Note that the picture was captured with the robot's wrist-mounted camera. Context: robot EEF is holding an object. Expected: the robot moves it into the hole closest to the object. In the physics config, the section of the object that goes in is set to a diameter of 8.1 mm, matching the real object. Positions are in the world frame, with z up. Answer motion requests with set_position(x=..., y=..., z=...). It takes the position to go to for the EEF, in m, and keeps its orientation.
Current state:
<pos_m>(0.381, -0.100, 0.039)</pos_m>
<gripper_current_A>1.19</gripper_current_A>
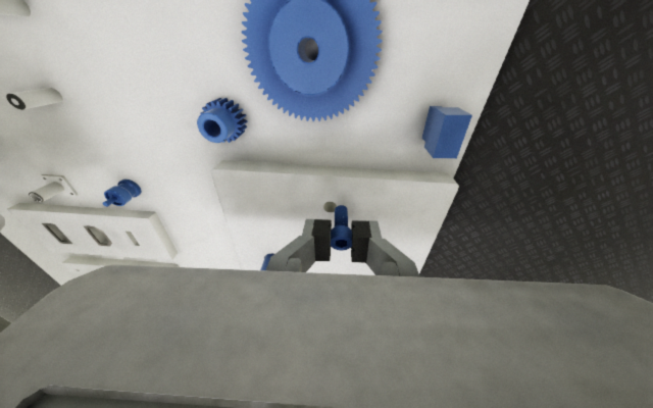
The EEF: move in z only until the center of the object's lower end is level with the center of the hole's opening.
set_position(x=0.381, y=-0.100, z=0.034)

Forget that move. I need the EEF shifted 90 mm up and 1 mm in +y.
set_position(x=0.381, y=-0.099, z=0.129)
